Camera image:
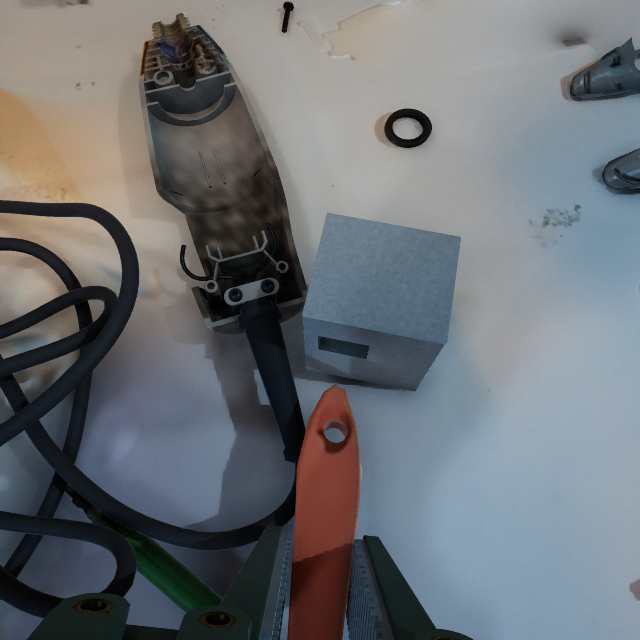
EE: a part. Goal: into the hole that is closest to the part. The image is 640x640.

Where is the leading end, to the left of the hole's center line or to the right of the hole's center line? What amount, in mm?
1 mm right

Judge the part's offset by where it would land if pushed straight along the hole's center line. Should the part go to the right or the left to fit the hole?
It should go to the left.

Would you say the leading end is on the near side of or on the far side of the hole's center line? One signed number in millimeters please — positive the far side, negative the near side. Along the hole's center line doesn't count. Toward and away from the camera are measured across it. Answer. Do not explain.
+3

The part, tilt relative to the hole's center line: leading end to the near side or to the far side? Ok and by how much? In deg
4° to the far side

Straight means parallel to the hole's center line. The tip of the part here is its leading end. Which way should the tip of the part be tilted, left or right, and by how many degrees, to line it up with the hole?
Right, 4 degrees
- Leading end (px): (336,391)
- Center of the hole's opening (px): (343,347)
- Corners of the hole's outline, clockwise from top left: (318,335), (369,345), (366,359), (318,349)
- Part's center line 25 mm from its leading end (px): (327,465)
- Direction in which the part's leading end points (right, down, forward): [0.13, -0.89, 0.44]
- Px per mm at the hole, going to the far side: 1.0
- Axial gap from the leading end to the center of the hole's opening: 15 mm
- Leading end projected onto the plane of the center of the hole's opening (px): (344,351)
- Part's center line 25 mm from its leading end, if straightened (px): (321,464)
